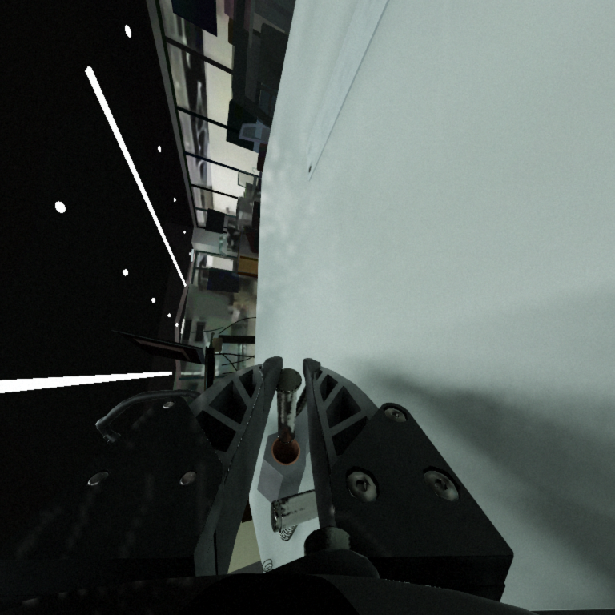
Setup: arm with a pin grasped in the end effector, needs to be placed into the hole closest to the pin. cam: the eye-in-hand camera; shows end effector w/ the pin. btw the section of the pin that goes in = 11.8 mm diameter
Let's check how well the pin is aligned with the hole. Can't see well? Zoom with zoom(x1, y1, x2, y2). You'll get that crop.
zoom(210, 360, 340, 490)
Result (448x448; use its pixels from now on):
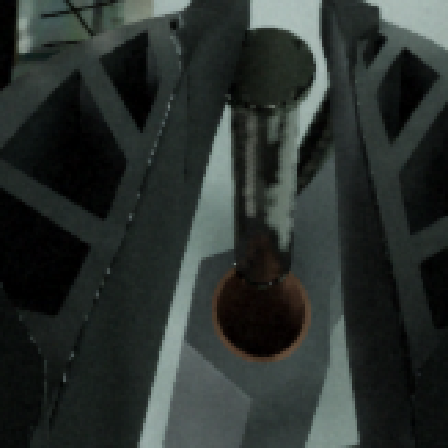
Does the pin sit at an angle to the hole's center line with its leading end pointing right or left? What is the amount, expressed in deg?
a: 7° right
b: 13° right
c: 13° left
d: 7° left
a
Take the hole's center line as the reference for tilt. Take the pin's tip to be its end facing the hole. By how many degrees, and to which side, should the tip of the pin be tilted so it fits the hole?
7° to the left
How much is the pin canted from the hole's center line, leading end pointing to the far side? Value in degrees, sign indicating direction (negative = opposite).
12
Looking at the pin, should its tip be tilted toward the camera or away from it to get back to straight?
toward
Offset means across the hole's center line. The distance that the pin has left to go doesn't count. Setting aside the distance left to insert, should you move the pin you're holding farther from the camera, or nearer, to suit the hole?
Nearer
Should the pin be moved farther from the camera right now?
No
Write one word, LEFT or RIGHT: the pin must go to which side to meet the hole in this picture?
RIGHT
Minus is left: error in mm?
-1.8 mm
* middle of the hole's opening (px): x=261, y=308
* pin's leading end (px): x=263, y=260
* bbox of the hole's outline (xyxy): [216, 265, 305, 356]
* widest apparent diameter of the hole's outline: 92 px
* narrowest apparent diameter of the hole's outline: 88 px
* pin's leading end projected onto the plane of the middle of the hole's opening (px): x=260, y=274
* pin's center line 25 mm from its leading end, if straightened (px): x=285, y=165
